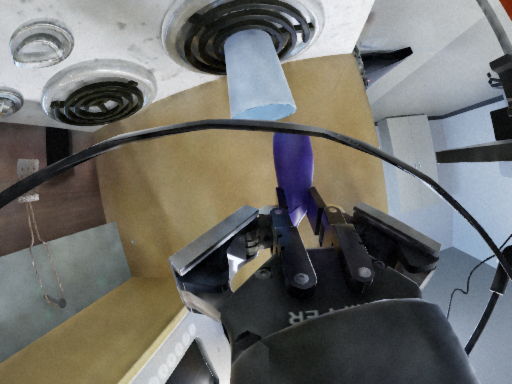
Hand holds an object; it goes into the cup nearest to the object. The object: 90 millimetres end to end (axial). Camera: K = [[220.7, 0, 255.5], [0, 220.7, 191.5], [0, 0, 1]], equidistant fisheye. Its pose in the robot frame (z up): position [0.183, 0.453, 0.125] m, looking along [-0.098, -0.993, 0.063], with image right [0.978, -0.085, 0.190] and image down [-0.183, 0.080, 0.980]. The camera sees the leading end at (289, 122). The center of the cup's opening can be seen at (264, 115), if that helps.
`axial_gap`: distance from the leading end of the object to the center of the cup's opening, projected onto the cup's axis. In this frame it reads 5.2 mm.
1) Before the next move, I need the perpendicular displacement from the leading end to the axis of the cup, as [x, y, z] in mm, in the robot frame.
[-18.8, 17.4, 0.0]

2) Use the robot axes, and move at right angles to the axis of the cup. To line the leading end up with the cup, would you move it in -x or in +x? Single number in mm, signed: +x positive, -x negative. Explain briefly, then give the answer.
Move right ≈ -17.7 mm, along [1.00, 0.06, 0.00]
Move away from the camera ≈ -18.5 mm, along [0.06, -1.00, 0.00]
x: -17.7 × 1.0 + -18.5 × 0.06 = -18.8 mm
So: -18.8

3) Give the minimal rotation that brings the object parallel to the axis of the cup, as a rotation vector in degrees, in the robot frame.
[3, 6, 0]

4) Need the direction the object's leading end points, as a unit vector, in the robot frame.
[0.11, -0.06, -0.99]

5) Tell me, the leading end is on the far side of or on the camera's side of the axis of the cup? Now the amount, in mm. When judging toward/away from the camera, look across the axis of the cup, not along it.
Unclear from this view: somewhere between 11.0 mm to the far side and 23.0 mm to the far side. I'd look again from closer, or from another side.

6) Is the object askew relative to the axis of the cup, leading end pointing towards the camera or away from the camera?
away

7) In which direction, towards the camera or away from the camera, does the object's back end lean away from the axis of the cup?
towards

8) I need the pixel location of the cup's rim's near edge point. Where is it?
(259, 106)

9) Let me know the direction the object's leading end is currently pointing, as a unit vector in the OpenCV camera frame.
[-0.07, -1.00, -0.02]

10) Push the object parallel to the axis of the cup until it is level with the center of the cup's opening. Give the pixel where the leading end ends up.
(287, 116)
